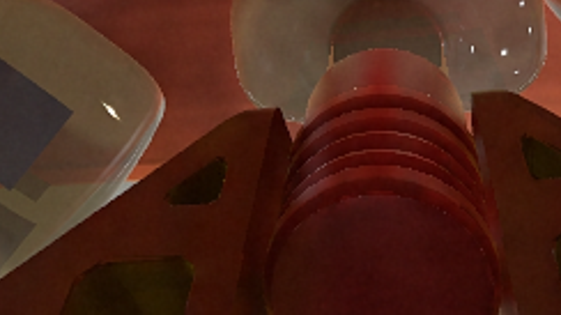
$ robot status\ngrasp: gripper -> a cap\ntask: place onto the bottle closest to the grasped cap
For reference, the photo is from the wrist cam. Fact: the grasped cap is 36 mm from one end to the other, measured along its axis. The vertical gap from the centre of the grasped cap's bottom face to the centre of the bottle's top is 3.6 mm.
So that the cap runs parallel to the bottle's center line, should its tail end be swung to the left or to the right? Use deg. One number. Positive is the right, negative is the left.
+0.1
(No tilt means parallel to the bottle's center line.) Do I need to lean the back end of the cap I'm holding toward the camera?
Yes.
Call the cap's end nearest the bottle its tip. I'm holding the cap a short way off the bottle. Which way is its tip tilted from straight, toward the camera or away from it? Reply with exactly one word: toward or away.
toward
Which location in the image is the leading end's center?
[385, 121]
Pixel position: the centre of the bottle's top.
[386, 113]
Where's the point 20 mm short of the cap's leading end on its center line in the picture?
[383, 201]
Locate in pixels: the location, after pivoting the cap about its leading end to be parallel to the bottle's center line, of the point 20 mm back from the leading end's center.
[384, 186]
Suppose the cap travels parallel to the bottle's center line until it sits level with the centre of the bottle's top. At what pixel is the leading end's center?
[385, 111]
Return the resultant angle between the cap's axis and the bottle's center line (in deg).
5.0
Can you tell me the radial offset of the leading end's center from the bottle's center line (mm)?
0.3
